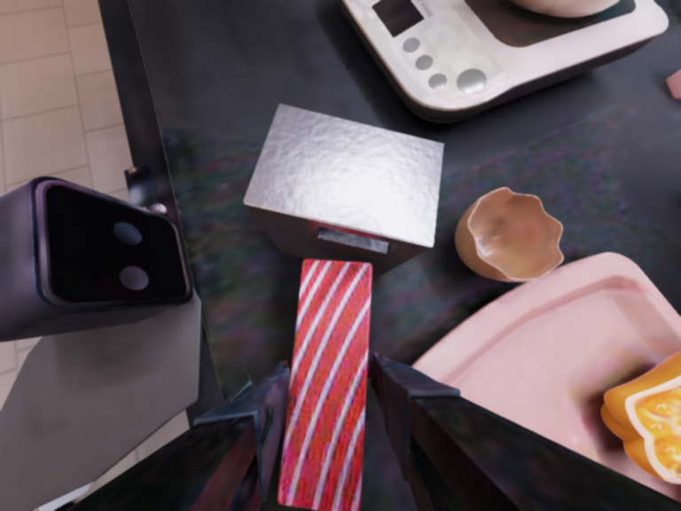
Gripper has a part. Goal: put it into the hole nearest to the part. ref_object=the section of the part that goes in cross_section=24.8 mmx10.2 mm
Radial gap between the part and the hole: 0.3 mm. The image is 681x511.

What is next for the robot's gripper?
Tilt the part's rear end 8° to the left and 5° nearer to the camera, pivoting on its leading end. Turn it 7° clockwise, as seen from its rear end. Shift the part 4 mm to the right and 12 mm nearer to the camera. Then push it straight in.
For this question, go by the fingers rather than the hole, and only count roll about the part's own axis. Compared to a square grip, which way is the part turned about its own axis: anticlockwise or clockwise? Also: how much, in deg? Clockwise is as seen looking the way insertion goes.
6° anticlockwise
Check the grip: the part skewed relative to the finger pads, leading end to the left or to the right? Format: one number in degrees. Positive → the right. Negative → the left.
6
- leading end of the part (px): (338, 262)
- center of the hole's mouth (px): (355, 241)
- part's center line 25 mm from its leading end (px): (332, 332)
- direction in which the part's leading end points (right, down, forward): [0.08, -0.98, 0.16]
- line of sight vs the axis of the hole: 71°
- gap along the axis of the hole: 5 mm
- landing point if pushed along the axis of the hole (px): (341, 249)
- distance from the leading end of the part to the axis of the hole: 13 mm
